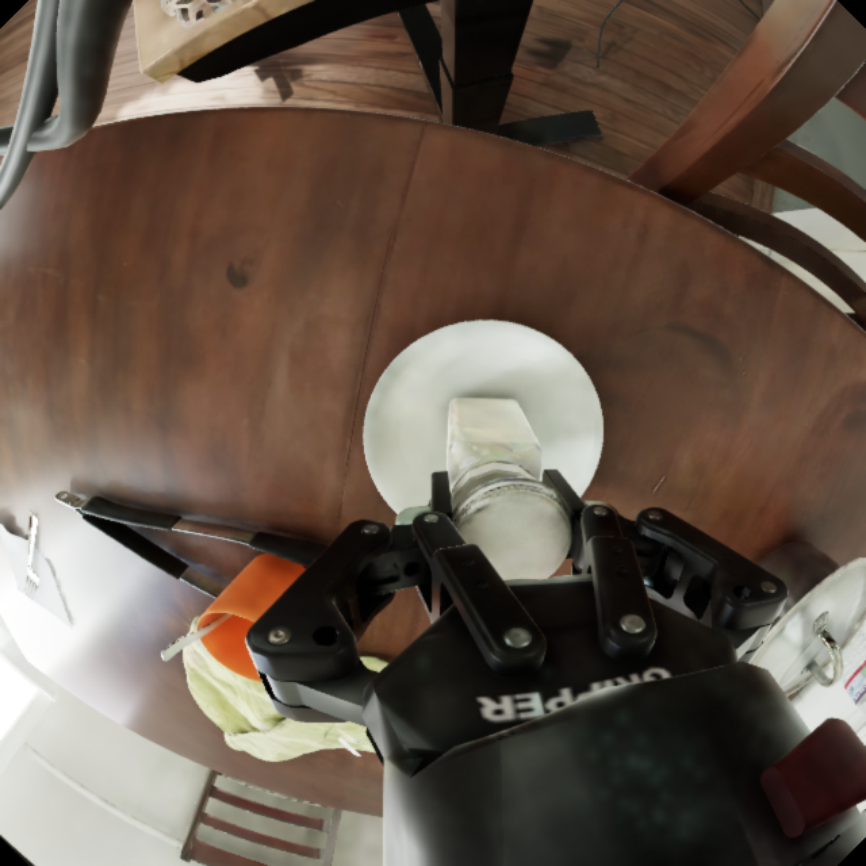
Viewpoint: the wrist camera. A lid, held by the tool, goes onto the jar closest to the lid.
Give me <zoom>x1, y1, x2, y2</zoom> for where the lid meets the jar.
<zoom>410, 390, 630, 610</zoom>
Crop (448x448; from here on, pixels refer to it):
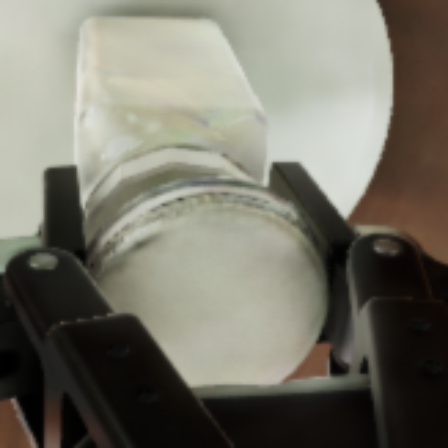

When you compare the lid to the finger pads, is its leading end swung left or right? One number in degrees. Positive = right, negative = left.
+1

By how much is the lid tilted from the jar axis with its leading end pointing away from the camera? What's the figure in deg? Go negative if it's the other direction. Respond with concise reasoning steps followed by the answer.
Leading end at (199, 288)
10 mm back along its center line: (209, 319)
If it were straight, that would be at (206, 321)
The difference has a component of 0.6 px toward the camera
At about 4.74 px/mm, that's 0.6 / 4.74 = 0.1 mm
Its back end leans asin(0.1 / 10) = 1° that way, so its leading end points away from the camera
Answer: +1

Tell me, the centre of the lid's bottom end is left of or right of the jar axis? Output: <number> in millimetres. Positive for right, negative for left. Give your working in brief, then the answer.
Leading end at (199, 288), jar at (177, 249)
Gap along the axis ≈ 17.4 mm
Pushed straight on, it lands at (189, 238)
Its miss has a component of 13.8 px right
Scale that way ≈ 5.11 px/mm
Offset = 13.8 / 5.11 = 2.7 mm
Answer: +2.7

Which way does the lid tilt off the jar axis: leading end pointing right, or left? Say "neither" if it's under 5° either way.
neither

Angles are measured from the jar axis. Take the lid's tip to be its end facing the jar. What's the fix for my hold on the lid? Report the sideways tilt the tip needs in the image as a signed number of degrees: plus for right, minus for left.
3°

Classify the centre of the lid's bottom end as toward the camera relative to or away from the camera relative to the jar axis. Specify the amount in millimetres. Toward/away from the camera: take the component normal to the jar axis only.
toward, 2.1 mm

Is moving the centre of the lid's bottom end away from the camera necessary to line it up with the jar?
yes
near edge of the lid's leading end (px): (179, 177)
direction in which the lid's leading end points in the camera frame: [0.00, -0.32, 0.95]
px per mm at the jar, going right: 5.1
